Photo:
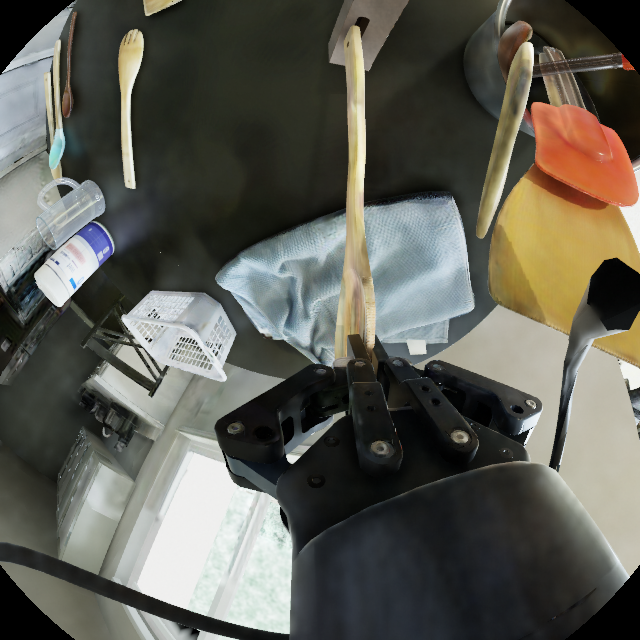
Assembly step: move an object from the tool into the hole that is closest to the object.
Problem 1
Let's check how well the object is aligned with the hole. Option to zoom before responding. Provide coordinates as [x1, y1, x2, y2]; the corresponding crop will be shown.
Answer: [300, 0, 410, 110]
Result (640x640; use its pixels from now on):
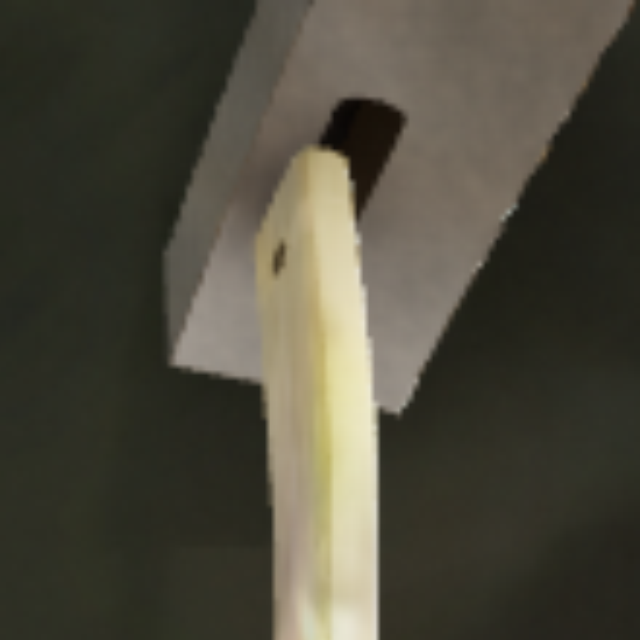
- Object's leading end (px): x=300, y=194
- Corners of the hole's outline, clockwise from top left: x=341, y=91, x=412, y=109, x=350, y=237, x=284, y=222
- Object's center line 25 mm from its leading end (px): x=305, y=295
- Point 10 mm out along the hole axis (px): x=352, y=196
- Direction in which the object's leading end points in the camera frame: [0.02, -0.99, -0.16]
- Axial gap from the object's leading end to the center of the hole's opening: 3 mm
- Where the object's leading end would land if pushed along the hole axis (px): x=299, y=186
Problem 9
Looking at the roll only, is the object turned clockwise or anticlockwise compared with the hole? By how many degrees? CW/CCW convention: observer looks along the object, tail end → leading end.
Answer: 0°
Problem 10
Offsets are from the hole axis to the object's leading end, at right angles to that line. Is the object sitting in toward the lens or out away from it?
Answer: out
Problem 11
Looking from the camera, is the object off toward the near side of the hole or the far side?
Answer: Far side
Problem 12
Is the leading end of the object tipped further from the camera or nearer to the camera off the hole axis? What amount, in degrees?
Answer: 9° nearer
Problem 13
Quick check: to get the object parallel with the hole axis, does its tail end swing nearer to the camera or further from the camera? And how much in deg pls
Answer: 9° nearer
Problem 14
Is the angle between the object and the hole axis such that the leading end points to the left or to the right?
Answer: Right
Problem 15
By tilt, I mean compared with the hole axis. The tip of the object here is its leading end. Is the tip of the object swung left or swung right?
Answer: It's swung right.
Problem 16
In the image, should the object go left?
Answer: No
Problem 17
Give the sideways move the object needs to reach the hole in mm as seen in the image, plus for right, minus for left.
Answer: +7 mm
